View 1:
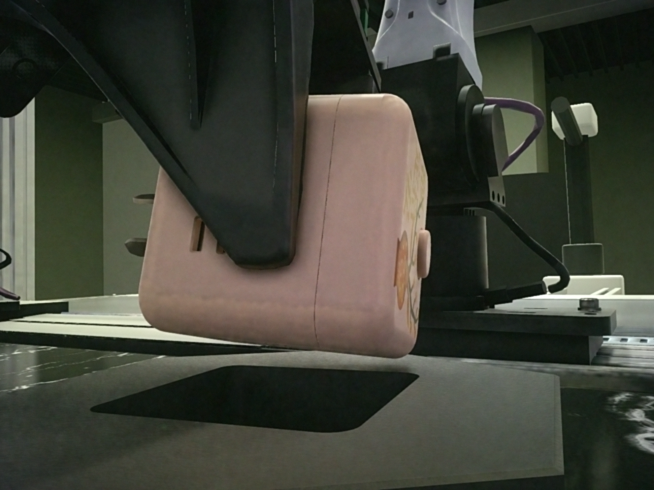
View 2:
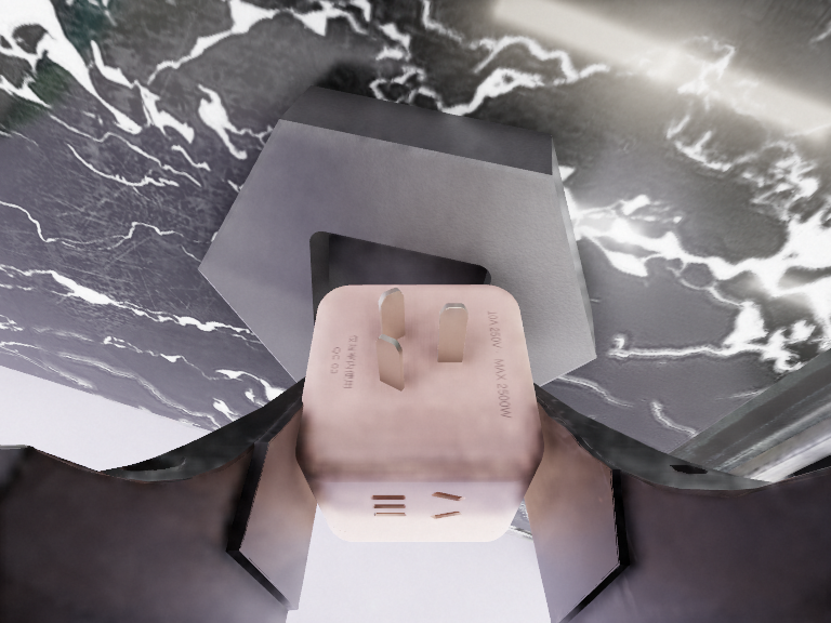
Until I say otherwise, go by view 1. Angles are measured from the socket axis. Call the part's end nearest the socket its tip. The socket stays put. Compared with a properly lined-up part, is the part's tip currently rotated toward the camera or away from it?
The tip is rotated 8° toward the camera.
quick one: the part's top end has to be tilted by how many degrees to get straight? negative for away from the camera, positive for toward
+8°
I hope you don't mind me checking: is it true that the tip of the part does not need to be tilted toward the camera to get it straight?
Yes
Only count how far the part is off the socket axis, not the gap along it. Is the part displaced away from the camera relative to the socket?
Yes
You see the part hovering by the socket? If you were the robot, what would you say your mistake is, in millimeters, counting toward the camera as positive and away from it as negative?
-9.9 mm
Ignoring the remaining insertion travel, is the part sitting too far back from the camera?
Yes.
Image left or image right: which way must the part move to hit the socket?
Image left
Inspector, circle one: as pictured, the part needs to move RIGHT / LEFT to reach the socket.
Left
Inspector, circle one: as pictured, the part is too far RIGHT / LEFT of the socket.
Right
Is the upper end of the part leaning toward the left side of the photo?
No
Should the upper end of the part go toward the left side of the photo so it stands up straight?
Yes
